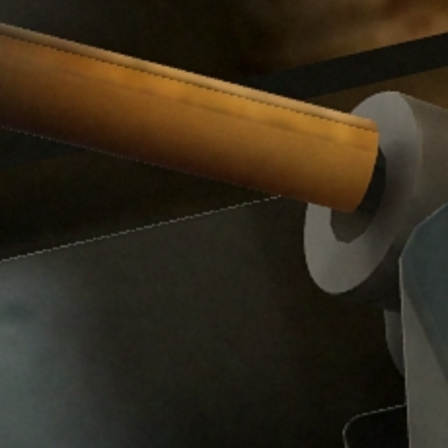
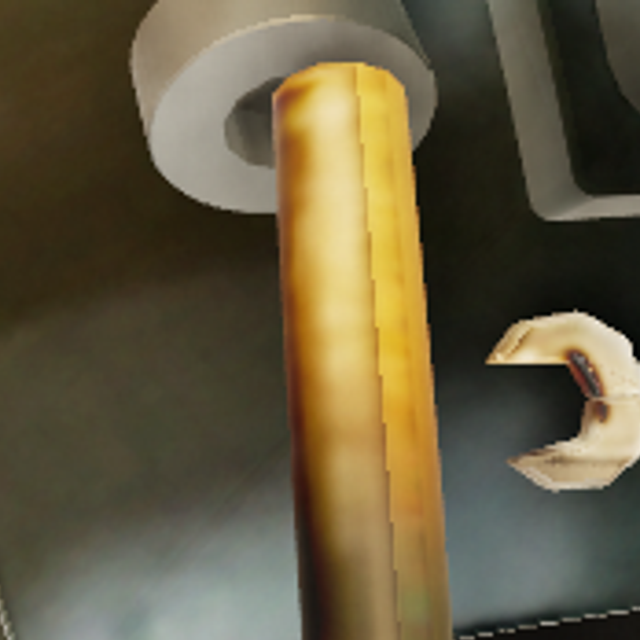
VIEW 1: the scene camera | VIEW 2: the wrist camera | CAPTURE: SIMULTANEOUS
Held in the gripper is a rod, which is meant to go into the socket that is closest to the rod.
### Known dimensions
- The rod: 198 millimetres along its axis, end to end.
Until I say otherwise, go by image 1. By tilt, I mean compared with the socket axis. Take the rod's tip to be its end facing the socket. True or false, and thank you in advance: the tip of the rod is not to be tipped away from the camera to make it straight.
False
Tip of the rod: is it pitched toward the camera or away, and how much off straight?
Toward, 12°
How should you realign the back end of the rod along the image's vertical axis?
Tilt it up
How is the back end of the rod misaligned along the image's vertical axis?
Tilted down
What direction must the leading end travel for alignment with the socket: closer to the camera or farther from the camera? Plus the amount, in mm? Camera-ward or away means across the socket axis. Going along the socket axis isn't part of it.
Farther, 6.0 mm
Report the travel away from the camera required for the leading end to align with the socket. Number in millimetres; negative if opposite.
6.0
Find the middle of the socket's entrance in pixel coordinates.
(357, 193)
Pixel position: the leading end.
(360, 167)
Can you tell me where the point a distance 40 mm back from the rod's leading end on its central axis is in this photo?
(73, 94)
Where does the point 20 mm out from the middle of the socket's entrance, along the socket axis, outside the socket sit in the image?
(233, 154)
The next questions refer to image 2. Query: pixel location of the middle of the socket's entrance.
(294, 122)
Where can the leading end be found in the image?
(338, 101)
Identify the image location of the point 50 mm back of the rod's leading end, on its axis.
(370, 538)
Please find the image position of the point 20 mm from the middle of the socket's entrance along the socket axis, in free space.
(335, 247)
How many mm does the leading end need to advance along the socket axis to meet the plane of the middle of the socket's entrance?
4.1 mm
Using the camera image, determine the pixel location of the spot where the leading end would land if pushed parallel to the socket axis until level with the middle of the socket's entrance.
(330, 77)
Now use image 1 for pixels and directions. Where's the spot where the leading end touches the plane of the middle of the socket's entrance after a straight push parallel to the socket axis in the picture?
(385, 175)
